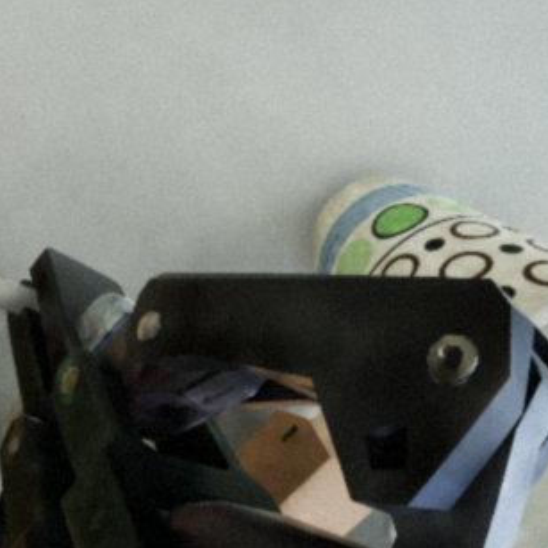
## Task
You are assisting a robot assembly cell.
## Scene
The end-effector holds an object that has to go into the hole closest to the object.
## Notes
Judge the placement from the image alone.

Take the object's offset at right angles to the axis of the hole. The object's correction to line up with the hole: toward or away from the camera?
Away
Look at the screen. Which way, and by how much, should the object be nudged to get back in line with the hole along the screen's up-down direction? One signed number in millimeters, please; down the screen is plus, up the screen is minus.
+9.7 mm
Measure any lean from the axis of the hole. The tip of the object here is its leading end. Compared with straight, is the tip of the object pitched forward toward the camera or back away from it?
The tip is pitched back away from the camera.
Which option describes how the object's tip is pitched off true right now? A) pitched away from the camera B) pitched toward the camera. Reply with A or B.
A
